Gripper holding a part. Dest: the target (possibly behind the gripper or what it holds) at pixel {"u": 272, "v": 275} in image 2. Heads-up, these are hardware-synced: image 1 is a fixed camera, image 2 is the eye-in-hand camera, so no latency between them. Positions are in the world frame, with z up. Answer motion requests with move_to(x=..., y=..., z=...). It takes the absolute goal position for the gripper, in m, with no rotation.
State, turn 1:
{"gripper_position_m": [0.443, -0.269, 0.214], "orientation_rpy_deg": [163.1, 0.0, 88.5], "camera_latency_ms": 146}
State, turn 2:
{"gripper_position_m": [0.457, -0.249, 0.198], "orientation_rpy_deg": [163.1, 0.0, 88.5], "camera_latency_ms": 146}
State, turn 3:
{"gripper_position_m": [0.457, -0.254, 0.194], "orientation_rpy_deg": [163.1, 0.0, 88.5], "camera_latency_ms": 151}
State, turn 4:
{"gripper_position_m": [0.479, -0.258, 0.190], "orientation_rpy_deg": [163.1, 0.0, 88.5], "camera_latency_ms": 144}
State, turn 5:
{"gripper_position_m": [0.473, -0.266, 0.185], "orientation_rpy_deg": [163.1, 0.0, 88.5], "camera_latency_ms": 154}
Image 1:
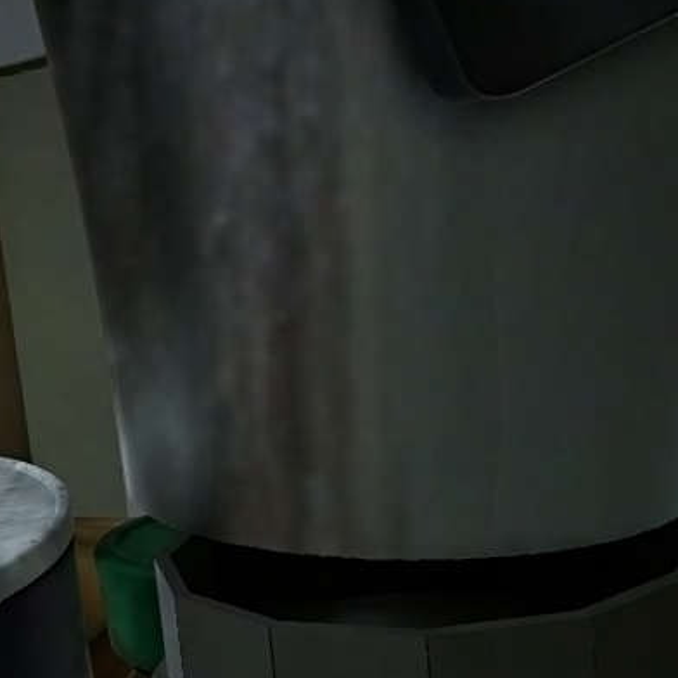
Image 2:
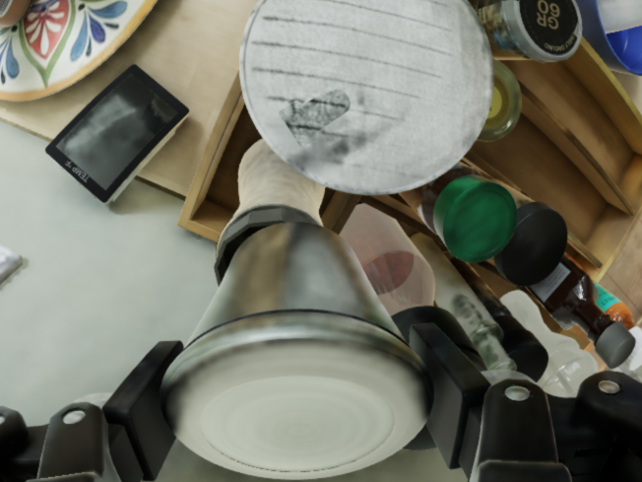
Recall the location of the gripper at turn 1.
[0.443, -0.269, 0.214]
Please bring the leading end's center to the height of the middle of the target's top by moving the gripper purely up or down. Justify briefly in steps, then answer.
Now at [0.473, -0.266, 0.185]
Move by [0.000, 0.000, -0.003]
x: 0.473 + 0.000 = 0.473
y: -0.266 + 0.000 = -0.266
z: 0.185 - 0.003 = 0.182
Answer: move_to(x=0.473, y=-0.266, z=0.182)
